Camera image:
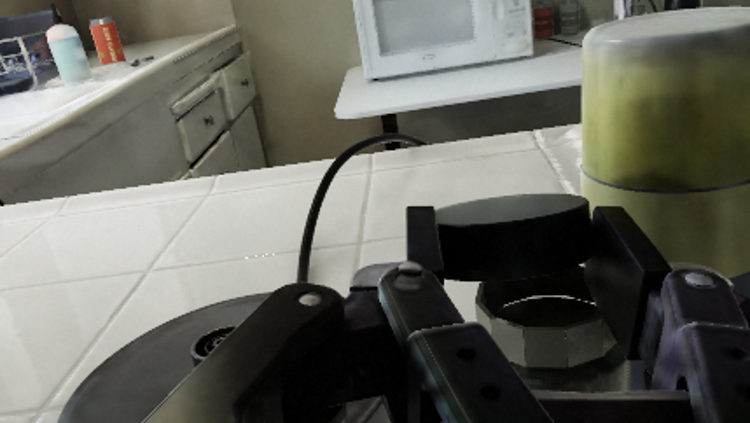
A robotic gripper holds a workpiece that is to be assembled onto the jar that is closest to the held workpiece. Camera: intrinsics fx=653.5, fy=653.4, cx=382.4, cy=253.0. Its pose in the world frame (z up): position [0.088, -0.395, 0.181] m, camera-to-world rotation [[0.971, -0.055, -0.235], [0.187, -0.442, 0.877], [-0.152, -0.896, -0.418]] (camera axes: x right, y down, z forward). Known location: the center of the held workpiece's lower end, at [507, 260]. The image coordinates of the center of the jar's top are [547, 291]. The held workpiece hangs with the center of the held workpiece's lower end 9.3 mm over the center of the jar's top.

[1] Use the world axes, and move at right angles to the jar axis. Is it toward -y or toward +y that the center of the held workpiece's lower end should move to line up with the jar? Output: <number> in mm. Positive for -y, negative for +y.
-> +1.8
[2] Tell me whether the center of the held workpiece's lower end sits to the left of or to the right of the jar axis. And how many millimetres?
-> 9.9 mm left
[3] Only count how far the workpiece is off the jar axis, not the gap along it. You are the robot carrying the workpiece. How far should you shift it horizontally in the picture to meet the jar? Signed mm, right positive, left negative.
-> +9.9 mm
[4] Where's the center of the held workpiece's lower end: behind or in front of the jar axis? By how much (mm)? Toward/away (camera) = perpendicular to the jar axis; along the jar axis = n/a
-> 2.1 mm behind
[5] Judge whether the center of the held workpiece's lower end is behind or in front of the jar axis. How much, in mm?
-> 2.1 mm behind
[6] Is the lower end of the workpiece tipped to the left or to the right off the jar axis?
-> Right
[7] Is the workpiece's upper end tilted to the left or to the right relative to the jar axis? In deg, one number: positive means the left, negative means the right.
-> +2
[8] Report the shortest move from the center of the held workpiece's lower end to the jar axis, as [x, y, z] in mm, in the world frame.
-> [10.0, -1.8, 0.0]
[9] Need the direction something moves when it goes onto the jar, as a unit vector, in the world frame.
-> [0.00, 0.00, -1.00]
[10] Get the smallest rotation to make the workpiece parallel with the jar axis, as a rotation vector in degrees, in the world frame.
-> [13, 2, 0]
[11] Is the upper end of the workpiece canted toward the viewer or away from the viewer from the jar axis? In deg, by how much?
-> 13° away
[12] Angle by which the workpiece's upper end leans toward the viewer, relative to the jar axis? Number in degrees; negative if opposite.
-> -13
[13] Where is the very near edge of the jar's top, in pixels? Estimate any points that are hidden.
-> [551, 331]
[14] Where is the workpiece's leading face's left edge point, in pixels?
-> [425, 267]
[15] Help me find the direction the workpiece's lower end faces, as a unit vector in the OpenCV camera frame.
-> [0.14, 0.97, 0.21]
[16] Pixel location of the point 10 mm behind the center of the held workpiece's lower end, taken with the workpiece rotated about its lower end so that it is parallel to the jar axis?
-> [504, 226]
